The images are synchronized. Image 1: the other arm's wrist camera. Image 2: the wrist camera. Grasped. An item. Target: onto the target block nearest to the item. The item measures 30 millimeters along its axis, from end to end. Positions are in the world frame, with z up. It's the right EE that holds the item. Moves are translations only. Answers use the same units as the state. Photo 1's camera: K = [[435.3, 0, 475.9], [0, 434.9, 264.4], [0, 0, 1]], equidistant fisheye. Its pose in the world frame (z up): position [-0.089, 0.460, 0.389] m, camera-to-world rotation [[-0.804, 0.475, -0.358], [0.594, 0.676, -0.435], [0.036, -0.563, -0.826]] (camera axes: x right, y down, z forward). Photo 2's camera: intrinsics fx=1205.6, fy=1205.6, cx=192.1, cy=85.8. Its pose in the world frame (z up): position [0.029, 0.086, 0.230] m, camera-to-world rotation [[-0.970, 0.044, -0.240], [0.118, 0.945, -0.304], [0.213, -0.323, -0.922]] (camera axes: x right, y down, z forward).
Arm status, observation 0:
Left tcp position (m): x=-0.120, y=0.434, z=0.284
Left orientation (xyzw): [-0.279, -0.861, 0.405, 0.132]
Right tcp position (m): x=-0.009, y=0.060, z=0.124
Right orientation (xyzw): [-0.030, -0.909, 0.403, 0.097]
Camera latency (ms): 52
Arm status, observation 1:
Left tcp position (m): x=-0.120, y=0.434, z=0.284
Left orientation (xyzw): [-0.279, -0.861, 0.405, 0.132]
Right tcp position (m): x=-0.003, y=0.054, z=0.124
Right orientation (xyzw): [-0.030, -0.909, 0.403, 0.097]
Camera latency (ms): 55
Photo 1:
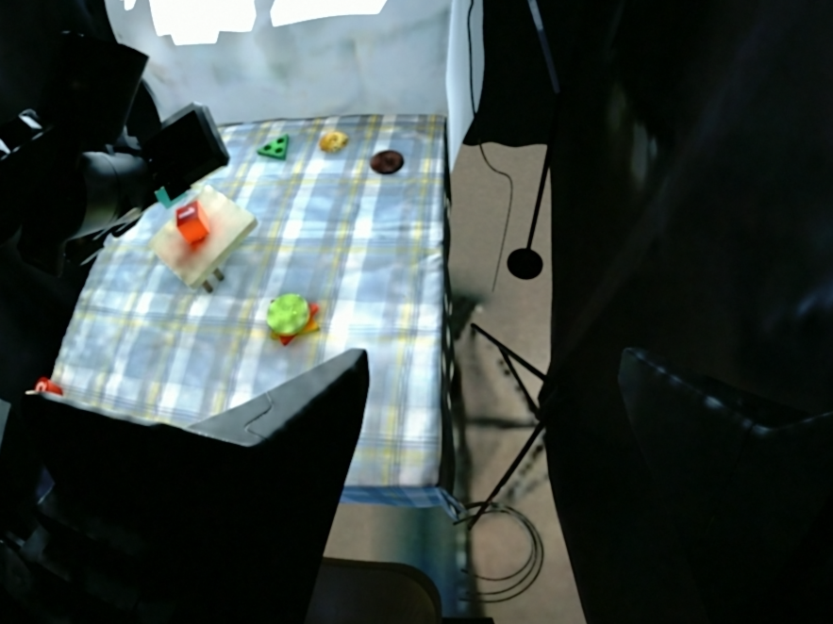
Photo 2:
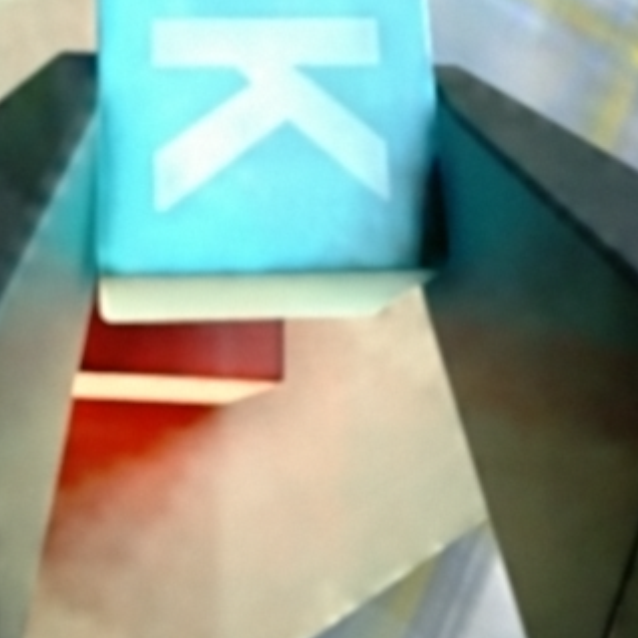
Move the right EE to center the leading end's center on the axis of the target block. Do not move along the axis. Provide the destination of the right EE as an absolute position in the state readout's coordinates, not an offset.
x=-0.002, y=0.057, z=0.124
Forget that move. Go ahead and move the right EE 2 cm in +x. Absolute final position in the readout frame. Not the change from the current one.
x=0.017, y=0.054, z=0.124
